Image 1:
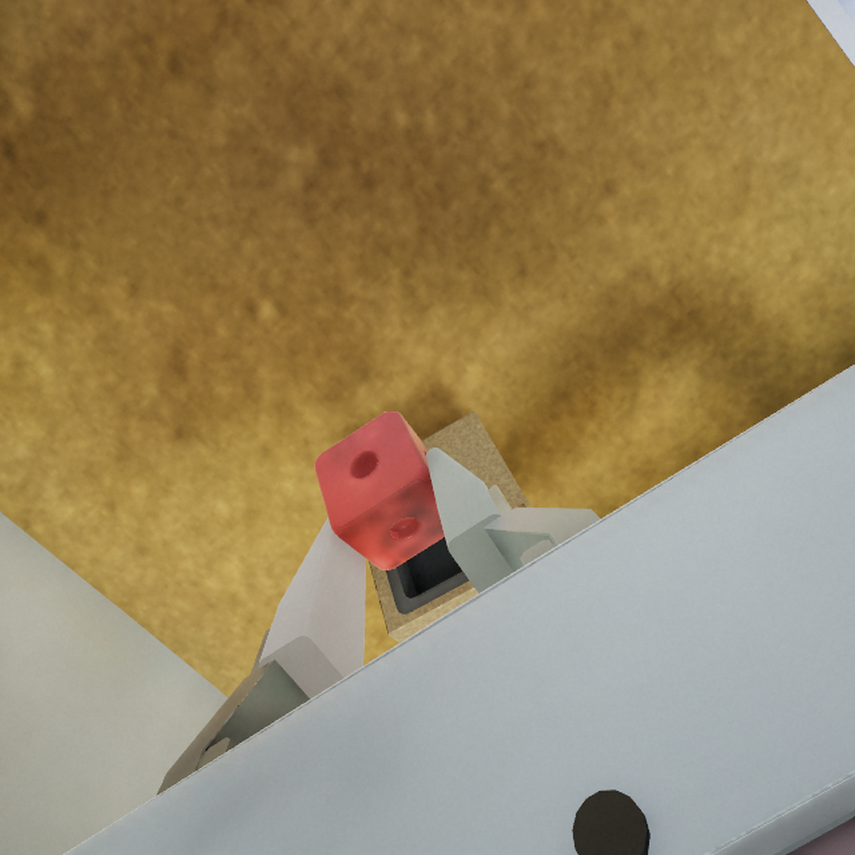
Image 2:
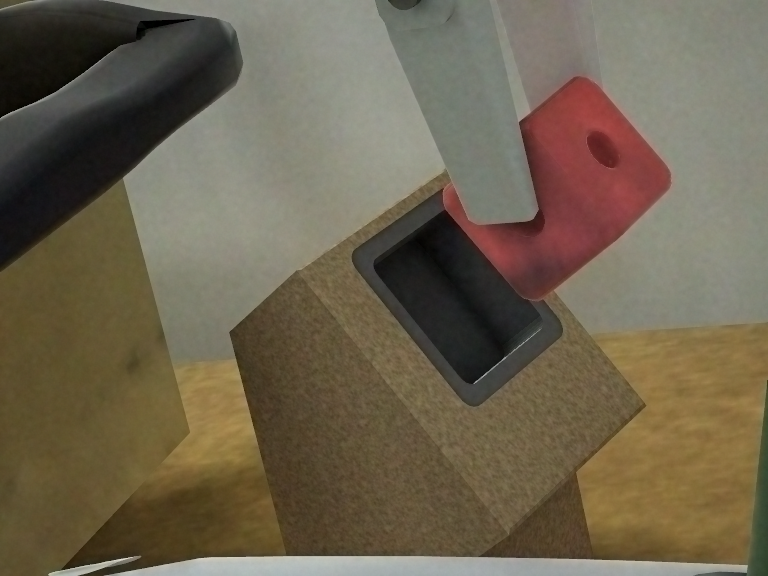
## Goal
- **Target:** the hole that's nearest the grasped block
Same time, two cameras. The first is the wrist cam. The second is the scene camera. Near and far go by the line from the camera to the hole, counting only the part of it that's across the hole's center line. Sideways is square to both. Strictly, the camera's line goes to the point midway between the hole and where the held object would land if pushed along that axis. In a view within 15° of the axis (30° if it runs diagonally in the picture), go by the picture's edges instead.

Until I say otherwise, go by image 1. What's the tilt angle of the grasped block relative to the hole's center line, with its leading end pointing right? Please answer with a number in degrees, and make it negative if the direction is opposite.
+1

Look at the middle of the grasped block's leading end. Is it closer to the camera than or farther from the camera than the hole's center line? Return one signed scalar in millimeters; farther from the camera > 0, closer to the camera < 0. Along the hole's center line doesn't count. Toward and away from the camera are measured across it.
-4.3

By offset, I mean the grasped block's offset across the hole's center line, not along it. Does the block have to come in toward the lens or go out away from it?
out

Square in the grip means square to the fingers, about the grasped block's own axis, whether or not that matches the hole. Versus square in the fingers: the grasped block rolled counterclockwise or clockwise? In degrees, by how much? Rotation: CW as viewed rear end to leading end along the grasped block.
0°

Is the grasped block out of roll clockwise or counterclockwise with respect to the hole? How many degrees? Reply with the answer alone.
Counterclockwise, 3°

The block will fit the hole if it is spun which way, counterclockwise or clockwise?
clockwise
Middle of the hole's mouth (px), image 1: (434, 537)
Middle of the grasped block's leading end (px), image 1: (411, 513)
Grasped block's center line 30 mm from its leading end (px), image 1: (368, 469)
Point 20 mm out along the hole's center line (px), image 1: (413, 513)
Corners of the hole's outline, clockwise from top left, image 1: (382, 523), (459, 480), (495, 553), (406, 601)
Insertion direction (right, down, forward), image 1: [0.40, 0.58, 0.71]
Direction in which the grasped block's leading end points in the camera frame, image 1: [0.42, 0.57, 0.70]
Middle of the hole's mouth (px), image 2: (460, 294)
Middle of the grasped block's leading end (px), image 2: (512, 226)
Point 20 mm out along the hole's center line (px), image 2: (510, 251)
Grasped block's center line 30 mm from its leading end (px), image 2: (595, 156)
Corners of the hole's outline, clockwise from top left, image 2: (368, 263), (451, 204), (547, 323), (469, 388)
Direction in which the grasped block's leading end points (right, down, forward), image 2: [-0.58, 0.50, 0.65]
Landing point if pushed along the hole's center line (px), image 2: (446, 281)
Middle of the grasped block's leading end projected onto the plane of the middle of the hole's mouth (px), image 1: (440, 545)

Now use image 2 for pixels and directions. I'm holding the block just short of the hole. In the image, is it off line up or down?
up

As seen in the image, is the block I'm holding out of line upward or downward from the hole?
upward

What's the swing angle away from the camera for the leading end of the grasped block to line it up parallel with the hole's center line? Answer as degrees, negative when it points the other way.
+1
